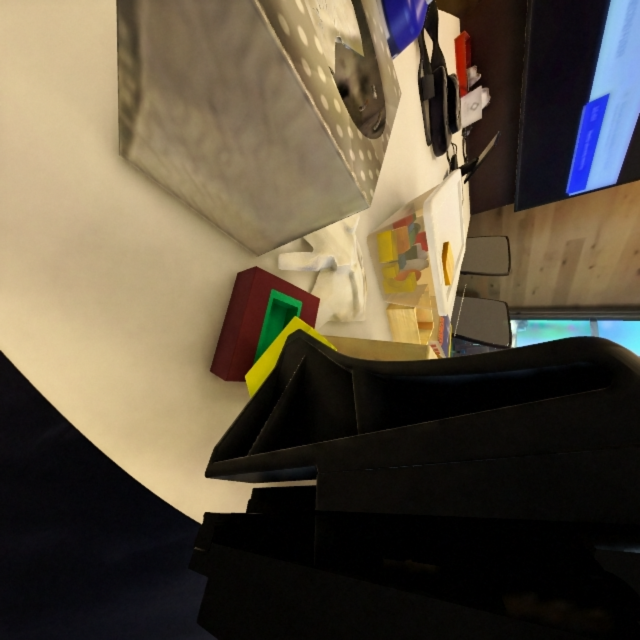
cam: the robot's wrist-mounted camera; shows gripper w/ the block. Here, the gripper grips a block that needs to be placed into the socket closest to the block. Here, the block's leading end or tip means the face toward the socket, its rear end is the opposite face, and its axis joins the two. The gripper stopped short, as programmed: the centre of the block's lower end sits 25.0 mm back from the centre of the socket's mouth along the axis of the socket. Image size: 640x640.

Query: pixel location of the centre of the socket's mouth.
(279, 333)
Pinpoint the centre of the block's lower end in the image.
(283, 354)
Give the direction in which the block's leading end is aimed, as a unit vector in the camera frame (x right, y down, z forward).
[-0.48, -0.28, 0.83]
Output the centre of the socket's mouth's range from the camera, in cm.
18.1 cm
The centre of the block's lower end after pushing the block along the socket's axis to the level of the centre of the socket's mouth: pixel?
(267, 350)
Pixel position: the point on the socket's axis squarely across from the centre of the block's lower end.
(296, 335)
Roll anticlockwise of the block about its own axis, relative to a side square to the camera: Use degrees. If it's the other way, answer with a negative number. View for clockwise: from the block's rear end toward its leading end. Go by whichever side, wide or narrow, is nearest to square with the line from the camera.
17
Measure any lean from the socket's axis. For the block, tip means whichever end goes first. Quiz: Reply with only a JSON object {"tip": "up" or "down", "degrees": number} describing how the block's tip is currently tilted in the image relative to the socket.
{"tip": "up", "degrees": 19}
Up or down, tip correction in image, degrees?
Down 19°
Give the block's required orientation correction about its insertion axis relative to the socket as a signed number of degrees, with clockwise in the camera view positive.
-19°
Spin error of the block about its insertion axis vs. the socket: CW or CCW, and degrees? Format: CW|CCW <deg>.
CW 19
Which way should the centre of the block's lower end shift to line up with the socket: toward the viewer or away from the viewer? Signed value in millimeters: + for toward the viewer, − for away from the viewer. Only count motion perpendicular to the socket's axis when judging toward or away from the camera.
-10
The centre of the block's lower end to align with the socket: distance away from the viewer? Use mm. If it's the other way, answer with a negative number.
10
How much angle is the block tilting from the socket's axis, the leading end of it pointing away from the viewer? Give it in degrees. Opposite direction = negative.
13
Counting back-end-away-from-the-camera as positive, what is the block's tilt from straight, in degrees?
-13 degrees
